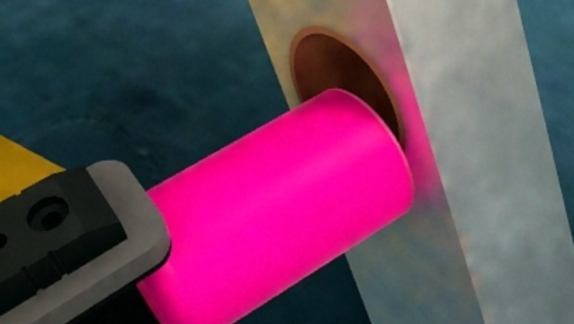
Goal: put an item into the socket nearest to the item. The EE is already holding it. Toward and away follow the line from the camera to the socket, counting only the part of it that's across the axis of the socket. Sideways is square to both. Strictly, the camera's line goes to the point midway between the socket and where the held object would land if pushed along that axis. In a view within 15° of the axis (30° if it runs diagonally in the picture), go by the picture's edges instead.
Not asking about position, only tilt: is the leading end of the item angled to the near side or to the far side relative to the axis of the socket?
Near side

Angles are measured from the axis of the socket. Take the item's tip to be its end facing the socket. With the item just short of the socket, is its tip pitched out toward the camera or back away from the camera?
Out toward the camera

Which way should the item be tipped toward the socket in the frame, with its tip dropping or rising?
rising

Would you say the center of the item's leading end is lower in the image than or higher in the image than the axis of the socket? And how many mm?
Lower, 12 mm

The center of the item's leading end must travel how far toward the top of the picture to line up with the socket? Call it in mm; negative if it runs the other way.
12

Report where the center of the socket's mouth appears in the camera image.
(342, 102)

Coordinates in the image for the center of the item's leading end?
(363, 151)

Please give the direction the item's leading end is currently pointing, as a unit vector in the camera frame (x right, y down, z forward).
[0.79, -0.45, 0.41]

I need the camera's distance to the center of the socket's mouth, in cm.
14.2 cm

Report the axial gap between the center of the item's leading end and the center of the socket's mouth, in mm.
2 mm

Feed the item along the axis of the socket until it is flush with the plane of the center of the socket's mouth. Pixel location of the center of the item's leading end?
(369, 147)
